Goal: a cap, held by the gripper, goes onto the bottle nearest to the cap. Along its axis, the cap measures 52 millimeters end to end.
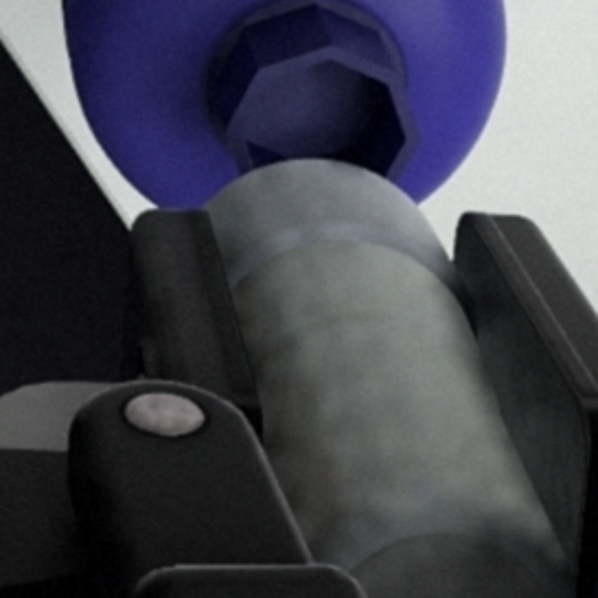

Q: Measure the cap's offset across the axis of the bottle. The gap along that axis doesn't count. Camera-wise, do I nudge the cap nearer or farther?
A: nearer
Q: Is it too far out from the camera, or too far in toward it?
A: Too far out from the camera, 1.3 mm.
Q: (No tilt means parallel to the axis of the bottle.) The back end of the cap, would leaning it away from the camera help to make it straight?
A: Yes
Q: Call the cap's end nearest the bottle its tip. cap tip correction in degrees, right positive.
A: 2
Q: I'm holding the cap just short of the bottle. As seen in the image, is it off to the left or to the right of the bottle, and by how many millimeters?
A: To the left, 6.2 mm
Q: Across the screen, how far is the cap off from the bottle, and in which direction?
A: 6.2 mm to the left
